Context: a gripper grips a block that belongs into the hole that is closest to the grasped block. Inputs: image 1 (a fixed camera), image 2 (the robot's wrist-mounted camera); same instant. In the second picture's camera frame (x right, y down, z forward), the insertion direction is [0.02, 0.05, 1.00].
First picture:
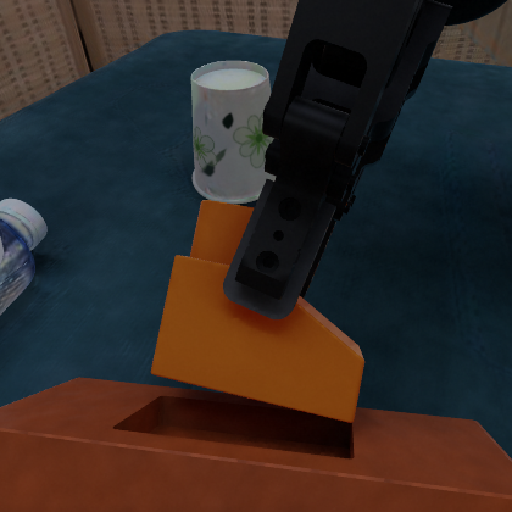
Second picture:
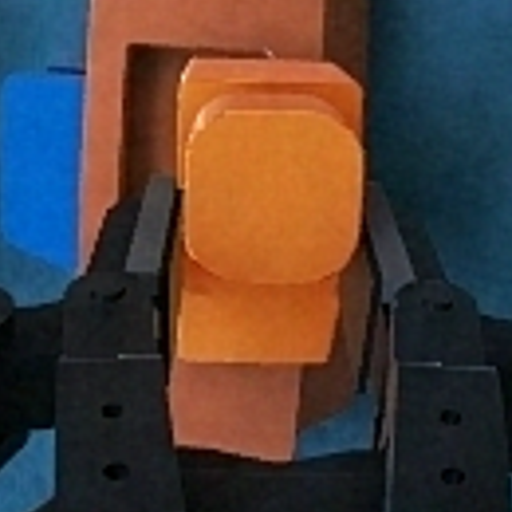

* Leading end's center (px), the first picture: (256, 386)
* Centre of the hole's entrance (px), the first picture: (241, 422)
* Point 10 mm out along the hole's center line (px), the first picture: (243, 388)
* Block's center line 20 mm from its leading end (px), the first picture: (268, 327)
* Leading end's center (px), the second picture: (257, 200)
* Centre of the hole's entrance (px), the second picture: (191, 187)
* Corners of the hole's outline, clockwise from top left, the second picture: (125, 42), (273, 50), (256, 326), (112, 316)
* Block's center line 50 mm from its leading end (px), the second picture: (267, 279)
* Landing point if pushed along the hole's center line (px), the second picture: (256, 195)
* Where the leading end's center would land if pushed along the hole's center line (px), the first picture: (255, 407)
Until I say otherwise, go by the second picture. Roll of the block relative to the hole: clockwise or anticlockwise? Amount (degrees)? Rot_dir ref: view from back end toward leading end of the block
Anticlockwise, 1.1 degrees
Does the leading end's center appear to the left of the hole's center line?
No
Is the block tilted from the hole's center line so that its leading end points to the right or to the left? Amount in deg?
Left, 0.7 degrees
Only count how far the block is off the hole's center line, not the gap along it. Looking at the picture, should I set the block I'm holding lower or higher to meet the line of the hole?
higher
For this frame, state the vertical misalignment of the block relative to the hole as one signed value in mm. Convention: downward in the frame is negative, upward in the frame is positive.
-2 mm
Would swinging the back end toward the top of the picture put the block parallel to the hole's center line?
Yes
